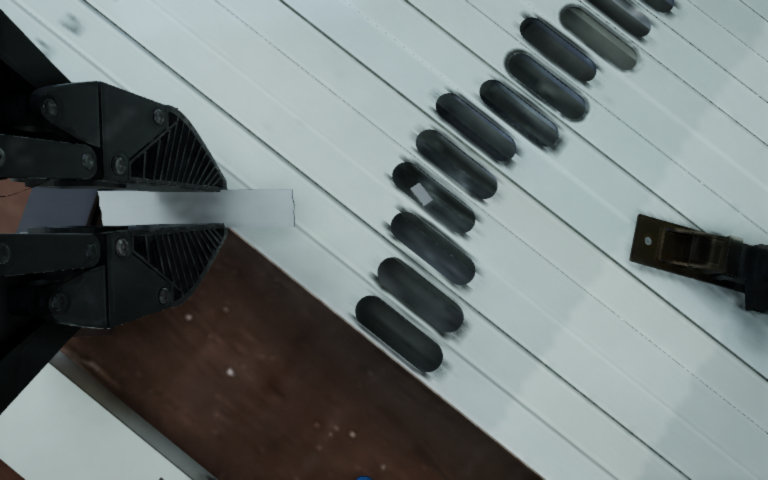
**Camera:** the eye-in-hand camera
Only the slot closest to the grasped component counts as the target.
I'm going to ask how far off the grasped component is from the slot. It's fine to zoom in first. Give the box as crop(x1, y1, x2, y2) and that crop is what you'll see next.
crop(10, 100, 240, 330)
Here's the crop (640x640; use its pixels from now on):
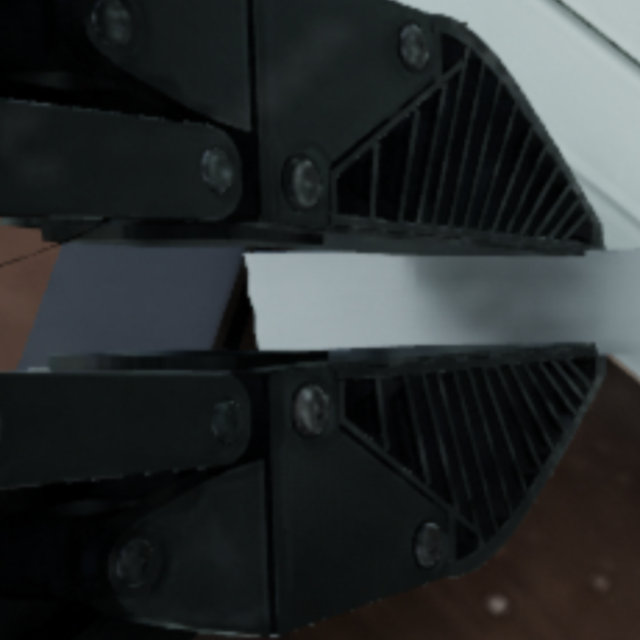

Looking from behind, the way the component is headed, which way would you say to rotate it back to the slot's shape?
Clockwise.

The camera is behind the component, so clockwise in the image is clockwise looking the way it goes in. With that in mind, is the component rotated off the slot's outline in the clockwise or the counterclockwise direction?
It's rotated off in the counterclockwise direction.
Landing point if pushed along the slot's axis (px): [213, 294]
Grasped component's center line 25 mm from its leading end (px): [425, 302]
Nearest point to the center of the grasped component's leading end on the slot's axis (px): [285, 301]
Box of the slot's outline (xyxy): [222, 231, 274, 353]

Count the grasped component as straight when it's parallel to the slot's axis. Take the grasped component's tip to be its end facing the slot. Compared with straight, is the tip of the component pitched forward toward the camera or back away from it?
The tip is pitched back away from the camera.

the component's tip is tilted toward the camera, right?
no
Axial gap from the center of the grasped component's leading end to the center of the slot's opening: 5.2 mm
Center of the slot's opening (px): [249, 292]

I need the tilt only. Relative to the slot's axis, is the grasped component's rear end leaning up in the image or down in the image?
Up

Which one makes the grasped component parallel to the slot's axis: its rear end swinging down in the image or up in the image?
Down

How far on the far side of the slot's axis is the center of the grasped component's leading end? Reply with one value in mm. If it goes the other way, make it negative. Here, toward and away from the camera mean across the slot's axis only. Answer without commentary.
-9.1

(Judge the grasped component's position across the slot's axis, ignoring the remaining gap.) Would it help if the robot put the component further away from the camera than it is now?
Yes
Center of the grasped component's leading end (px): [252, 303]

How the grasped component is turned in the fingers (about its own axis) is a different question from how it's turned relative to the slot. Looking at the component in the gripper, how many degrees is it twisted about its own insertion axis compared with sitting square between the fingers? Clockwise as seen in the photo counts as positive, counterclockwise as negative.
-11.2°
